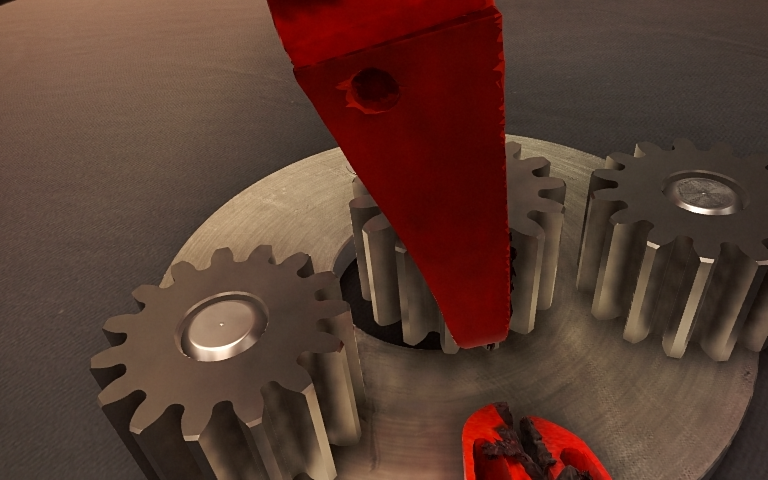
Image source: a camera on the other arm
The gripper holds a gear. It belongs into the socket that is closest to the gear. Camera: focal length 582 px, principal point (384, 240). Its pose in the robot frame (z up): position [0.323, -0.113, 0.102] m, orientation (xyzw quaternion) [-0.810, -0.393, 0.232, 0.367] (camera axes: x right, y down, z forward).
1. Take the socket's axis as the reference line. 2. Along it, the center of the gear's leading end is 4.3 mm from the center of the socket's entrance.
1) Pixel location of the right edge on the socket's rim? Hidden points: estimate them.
(541, 265)

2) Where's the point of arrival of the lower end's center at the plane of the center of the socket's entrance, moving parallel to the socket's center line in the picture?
(455, 294)

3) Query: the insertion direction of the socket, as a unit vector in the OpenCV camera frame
[0.09, 0.78, 0.62]

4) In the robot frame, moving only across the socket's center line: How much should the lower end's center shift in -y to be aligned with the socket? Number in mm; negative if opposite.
-2.1

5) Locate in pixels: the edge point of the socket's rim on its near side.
(435, 348)

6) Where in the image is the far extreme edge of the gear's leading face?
(452, 221)

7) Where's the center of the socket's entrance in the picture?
(434, 267)

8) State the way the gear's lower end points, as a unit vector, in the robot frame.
[-0.02, 0.01, -1.00]

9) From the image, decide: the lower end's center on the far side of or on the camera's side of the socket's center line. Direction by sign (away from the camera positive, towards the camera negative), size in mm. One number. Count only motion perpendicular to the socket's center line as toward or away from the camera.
-9.2

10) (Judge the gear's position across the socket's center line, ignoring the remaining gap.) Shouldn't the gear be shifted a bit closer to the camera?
No

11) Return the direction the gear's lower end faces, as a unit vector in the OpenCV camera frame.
[0.08, 0.76, 0.64]

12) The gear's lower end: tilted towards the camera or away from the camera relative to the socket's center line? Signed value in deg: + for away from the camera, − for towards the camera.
+1

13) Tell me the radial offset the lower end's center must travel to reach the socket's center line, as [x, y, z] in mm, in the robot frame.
[-10.2, 2.1, 0.0]

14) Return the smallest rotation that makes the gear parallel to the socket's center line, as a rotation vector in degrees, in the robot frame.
[0, -1, 0]

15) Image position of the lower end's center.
(455, 280)
